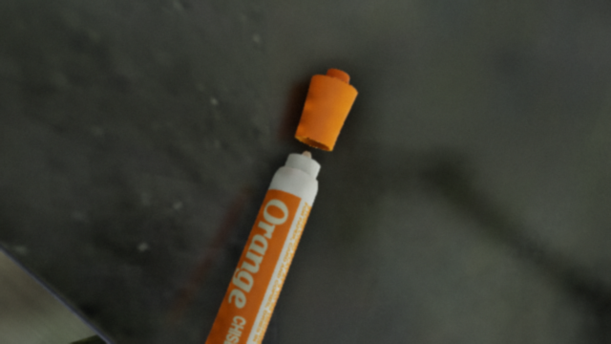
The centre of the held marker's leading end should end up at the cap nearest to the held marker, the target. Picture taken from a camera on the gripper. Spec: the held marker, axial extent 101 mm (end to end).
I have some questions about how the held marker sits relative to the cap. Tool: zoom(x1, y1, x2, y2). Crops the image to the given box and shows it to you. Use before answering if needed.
zoom(220, 70, 390, 240)
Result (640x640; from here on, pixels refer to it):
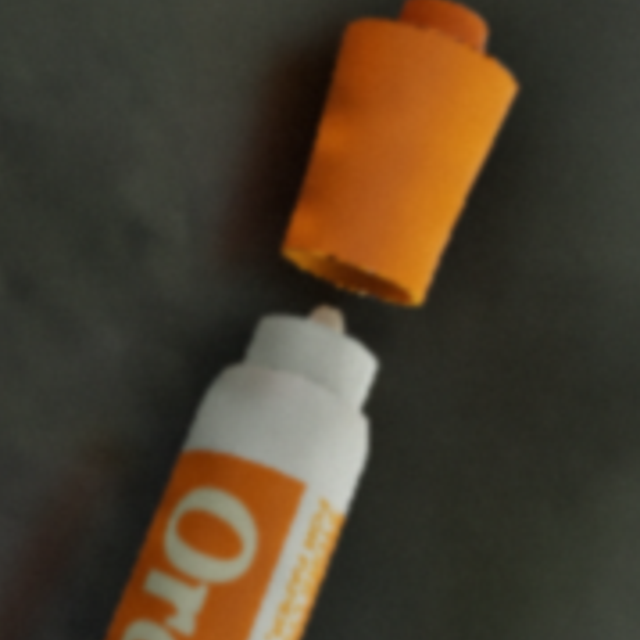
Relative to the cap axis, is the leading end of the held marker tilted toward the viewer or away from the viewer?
away
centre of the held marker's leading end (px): (331, 308)
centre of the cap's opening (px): (351, 276)
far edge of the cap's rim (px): (347, 286)
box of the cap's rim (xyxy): [288, 250, 415, 302]
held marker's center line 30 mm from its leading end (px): (223, 588)
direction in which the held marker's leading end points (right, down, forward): [0.34, -0.89, 0.31]
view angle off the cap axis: 80°
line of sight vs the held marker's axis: 69°
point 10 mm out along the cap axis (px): (316, 370)
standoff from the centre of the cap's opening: 3.8 mm
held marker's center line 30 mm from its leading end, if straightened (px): (226, 595)
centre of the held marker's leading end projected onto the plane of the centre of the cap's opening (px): (344, 273)
